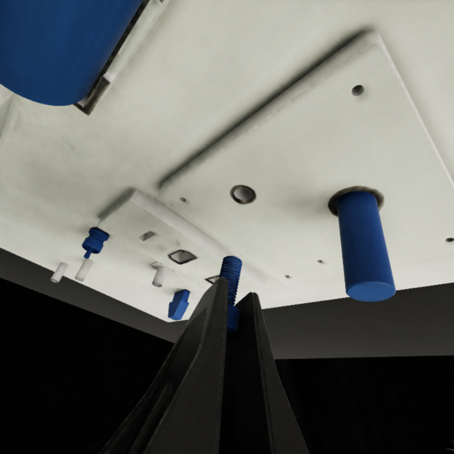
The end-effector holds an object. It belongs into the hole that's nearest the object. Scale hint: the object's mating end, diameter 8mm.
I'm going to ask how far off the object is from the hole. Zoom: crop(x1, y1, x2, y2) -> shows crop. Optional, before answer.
crop(170, 160, 340, 330)
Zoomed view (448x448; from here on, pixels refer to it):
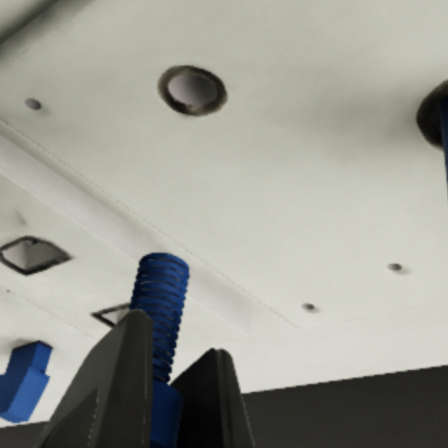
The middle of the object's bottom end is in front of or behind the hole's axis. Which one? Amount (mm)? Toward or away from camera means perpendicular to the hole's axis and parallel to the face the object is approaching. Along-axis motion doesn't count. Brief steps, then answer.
Leading end at (165, 266), hole at (192, 91)
Gap along the axis ≈ 33.9 mm
Pushed straight in, it lands at (199, 103)
Its miss has a component of 9.9 px away from the viewer
Scale that way ≈ 3.72 px/mm
Offset = 9.9 / 3.72 = 2.7 mm
Final answer: behind, 2.7 mm
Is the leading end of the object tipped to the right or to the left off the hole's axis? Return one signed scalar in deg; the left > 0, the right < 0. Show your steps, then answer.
Leading end at (165, 266)
10 mm back along its center line: (152, 324)
If it were straight, that would be at (152, 325)
The difference has a component of 0.3 px to the right
At about 6.82 px/mm, that's 0.3 / 6.82 = 0.0 mm
Its tail end leans asin(0.0 / 10) = 0° that way
Final answer: 0
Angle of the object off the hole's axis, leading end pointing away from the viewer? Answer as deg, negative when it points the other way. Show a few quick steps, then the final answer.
Leading end at (165, 266)
10 mm back along its center line: (152, 324)
If it were straight, that would be at (152, 325)
The difference has a component of 0.4 px toward the viewer
At about 2.79 px/mm, that's 0.4 / 2.79 = 0.1 mm
Its tail end leans asin(0.1 / 10) = 1° that way, so its leading end points away from the viewer
Final answer: 1
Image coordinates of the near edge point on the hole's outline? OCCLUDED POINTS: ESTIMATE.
(195, 74)
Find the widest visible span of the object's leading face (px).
52 px
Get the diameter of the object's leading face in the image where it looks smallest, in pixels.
25 px
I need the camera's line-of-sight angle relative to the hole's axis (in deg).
48°
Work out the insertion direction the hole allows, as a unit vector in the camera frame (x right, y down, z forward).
[0.20, -0.80, 0.57]
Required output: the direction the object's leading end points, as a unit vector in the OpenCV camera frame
[0.19, -0.79, 0.58]
